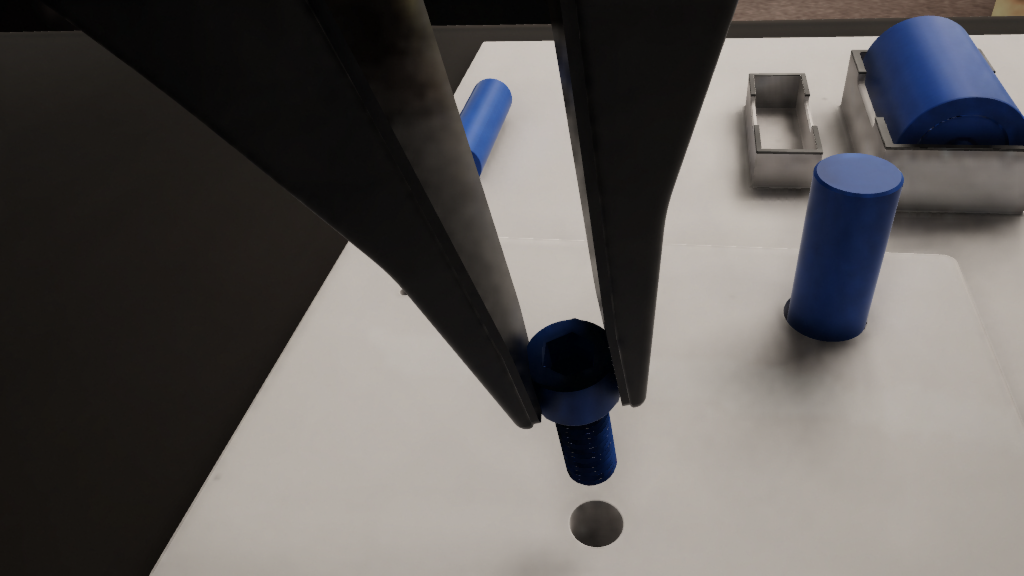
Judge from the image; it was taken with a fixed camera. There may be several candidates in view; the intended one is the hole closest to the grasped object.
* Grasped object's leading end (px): (591, 464)
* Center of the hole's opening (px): (596, 522)
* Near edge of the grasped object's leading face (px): (592, 487)
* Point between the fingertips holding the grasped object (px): (584, 403)
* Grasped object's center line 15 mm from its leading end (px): (580, 410)
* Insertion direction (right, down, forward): [0.09, 0.77, 0.63]
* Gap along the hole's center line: 15.9 mm
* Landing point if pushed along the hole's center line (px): (593, 522)
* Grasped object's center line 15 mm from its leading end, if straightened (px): (589, 400)

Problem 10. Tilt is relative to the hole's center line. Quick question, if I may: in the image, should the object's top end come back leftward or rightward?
It should come back 5° rightward.

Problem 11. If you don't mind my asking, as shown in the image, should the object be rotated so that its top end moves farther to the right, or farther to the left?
Its top end should move 5° farther to the right.

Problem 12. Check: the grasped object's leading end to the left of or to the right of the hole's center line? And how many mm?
0.4 mm left

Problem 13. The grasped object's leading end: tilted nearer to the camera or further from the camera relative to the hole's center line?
Further
